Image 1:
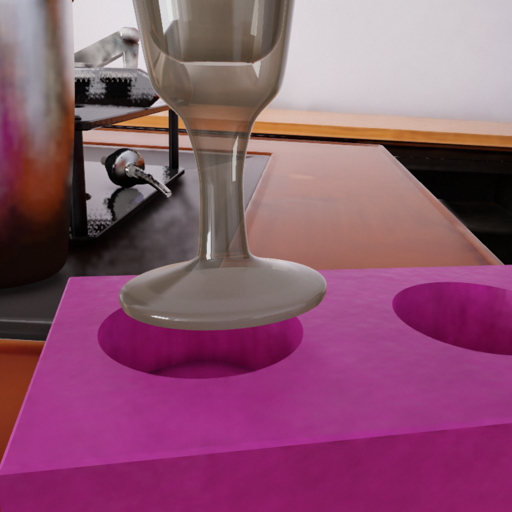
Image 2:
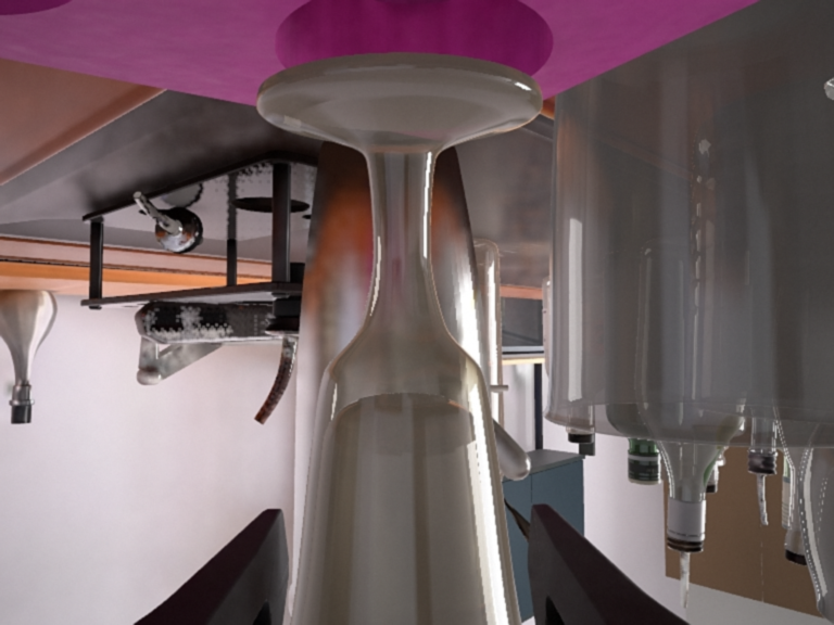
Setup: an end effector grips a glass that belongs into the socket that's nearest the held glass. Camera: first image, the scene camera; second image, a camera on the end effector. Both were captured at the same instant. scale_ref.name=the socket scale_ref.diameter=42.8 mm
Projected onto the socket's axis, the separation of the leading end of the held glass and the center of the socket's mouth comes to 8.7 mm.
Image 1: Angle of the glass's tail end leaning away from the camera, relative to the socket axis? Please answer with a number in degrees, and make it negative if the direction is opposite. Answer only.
4

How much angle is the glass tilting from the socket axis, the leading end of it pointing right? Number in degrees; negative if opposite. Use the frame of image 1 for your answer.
4

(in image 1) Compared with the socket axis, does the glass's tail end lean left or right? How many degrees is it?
4° left

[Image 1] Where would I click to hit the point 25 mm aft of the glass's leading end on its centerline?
(218, 171)

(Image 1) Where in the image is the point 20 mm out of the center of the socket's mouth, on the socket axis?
(203, 237)

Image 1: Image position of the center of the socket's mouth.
(203, 327)

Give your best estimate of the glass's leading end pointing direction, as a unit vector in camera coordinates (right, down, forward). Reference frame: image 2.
[-0.01, -1.00, -0.06]

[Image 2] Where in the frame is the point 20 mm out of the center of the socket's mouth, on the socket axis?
(414, 182)

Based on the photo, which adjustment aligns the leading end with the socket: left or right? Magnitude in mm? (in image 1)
4.5 mm left

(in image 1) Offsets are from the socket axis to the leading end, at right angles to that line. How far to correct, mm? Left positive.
4.5 mm

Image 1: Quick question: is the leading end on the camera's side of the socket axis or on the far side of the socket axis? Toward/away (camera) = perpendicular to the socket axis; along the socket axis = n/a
camera's side

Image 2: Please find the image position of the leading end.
(400, 100)

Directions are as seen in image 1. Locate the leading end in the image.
(225, 293)

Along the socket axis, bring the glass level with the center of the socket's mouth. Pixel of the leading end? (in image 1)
(224, 332)

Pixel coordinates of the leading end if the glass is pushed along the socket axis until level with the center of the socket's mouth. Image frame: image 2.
(399, 42)

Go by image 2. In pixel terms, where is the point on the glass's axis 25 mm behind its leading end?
(402, 268)

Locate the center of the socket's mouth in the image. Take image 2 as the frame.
(413, 56)
